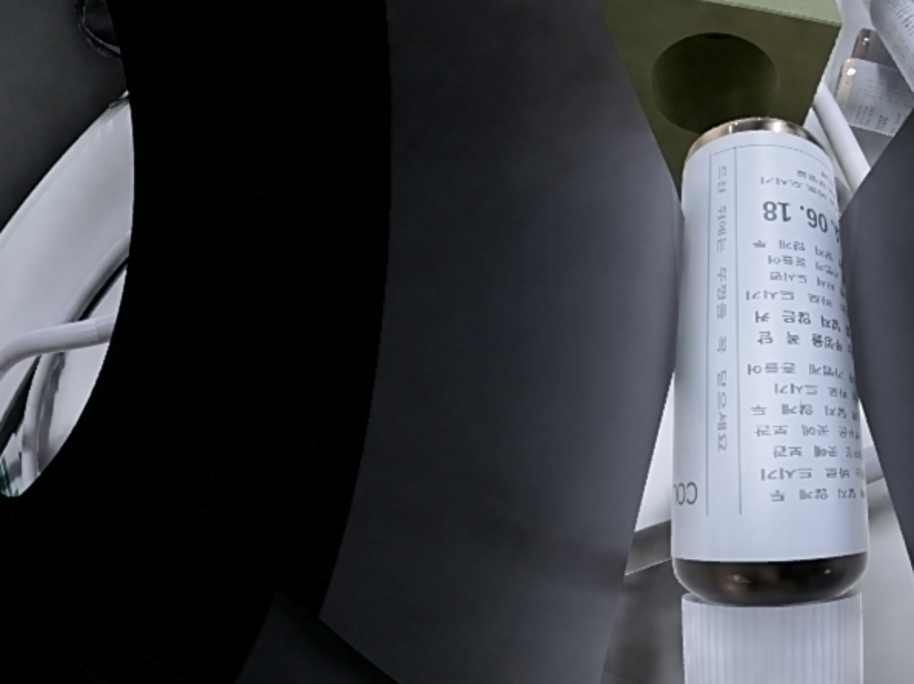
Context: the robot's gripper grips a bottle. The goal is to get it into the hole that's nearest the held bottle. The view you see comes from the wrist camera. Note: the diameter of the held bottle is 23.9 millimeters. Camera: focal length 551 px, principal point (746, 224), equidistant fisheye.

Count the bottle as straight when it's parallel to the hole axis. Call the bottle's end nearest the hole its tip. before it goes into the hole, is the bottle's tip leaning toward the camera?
yes
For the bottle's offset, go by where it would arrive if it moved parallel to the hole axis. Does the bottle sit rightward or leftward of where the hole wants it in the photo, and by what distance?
Rightward, 7.6 mm
